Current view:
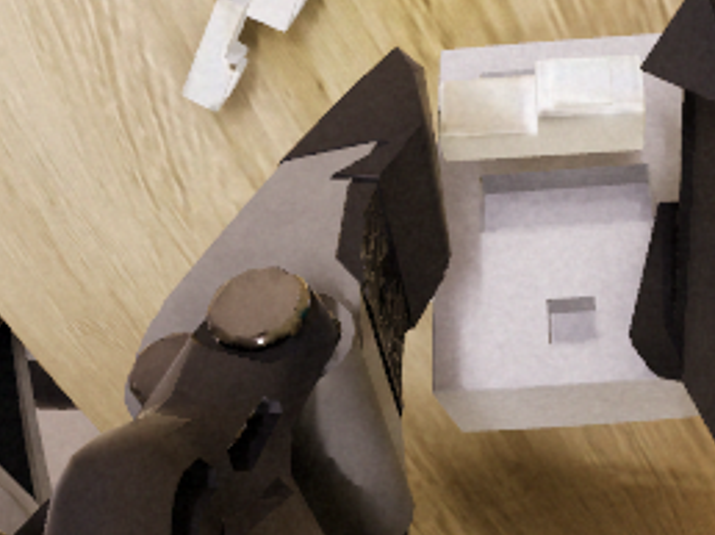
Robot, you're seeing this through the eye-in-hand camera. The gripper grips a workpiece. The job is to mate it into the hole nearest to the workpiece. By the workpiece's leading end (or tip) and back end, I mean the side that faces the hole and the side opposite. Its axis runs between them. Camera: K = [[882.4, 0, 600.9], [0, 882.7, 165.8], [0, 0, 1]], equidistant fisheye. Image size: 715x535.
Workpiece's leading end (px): [543, 128]
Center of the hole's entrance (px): [565, 197]
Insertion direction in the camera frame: [0.03, 0.50, 0.86]
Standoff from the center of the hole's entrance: 21.4 mm
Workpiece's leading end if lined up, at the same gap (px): [554, 120]
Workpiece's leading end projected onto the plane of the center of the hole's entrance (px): [555, 204]
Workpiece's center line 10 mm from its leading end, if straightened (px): [536, 83]

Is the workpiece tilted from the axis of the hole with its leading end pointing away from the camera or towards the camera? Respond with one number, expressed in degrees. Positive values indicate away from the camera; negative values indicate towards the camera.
-0.5

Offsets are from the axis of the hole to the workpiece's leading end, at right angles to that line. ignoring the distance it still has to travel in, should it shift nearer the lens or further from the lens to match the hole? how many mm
further from the lens, 0.9 mm

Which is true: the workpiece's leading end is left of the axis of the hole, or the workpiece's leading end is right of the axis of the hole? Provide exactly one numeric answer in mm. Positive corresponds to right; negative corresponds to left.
-1.6

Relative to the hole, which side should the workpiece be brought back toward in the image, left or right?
Right

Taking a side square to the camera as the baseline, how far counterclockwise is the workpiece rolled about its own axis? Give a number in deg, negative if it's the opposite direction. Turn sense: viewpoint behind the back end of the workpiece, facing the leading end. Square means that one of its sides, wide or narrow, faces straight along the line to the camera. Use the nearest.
-3.8

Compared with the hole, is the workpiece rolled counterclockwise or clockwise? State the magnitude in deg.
0.1 deg clockwise
